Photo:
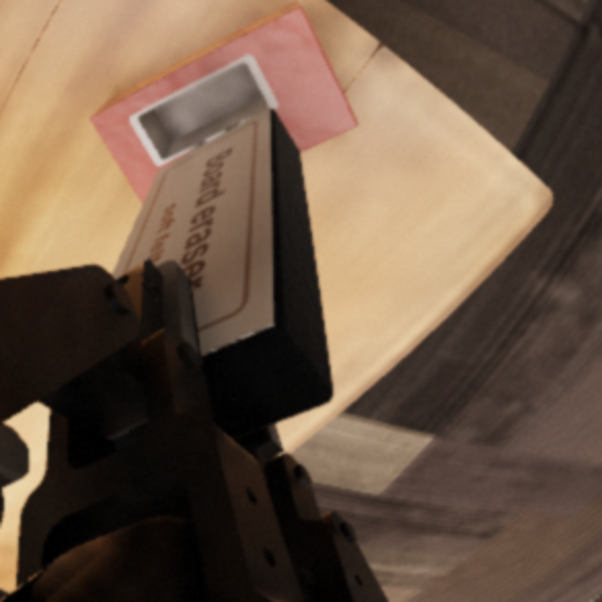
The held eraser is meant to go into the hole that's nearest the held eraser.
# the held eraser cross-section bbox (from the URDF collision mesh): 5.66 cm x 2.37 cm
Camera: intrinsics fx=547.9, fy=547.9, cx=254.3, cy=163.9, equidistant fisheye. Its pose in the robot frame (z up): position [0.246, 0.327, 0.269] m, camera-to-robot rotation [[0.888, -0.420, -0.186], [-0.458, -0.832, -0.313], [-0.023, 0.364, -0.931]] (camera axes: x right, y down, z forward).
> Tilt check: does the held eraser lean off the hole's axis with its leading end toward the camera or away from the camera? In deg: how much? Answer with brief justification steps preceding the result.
Leading end at (227, 161)
50 mm back along its center line: (217, 218)
If it were straight, that would be at (217, 215)
The difference has a component of 2.8 px away from the camera
At about 2.69 px/mm, that's 2.8 / 2.69 = 1.0 mm
Its tail end leans asin(1.0 / 50) = 1° that way, so its leading end points toward the camera
Answer: toward, 1 deg
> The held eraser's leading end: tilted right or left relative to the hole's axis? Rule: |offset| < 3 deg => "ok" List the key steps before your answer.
Leading end at (227, 161)
50 mm back along its center line: (217, 218)
If it were straight, that would be at (217, 215)
The difference has a component of 1.4 px right
At about 3.02 px/mm, that's 1.4 / 3.02 = 0.5 mm
Its tail end leans asin(0.5 / 50) = 1° that way, so its leading end points left
Answer: ok
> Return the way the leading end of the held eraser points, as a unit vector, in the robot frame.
[0.01, 0.02, -1.00]
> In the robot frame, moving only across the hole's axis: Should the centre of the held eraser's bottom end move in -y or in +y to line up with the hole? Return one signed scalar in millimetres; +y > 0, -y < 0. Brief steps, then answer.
Move right ≈ -16.7 mm, along [0.72, -0.70, 0.00]
Move away from the camera ≈ -7.9 mm, along [-0.70, -0.72, 0.00]
y: -16.7 × -0.7 + -7.9 × -0.72 = 17.4 mm
Answer: 17.4
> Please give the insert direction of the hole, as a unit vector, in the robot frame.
[0.00, 0.00, -1.00]
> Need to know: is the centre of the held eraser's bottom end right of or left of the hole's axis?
right
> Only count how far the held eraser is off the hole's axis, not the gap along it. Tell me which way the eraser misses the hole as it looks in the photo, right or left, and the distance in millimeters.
Right, 16.7 millimeters
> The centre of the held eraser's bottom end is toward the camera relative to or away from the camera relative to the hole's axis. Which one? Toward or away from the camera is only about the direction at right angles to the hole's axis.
away
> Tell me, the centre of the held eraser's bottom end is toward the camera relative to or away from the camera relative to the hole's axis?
away
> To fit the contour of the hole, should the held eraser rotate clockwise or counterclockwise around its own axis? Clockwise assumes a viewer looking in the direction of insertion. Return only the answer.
clockwise
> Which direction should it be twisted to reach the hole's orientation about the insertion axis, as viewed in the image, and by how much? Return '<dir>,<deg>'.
clockwise,4
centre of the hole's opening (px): (202, 112)
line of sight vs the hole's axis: 17 deg
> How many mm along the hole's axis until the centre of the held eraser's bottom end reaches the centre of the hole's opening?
Can't tell exactly at this size: probably 20 to 46 mm. A closer look would help.
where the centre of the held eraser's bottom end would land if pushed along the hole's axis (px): (232, 137)
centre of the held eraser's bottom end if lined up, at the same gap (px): (193, 132)
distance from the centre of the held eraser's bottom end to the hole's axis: 18.5 mm
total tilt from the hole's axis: 1 deg
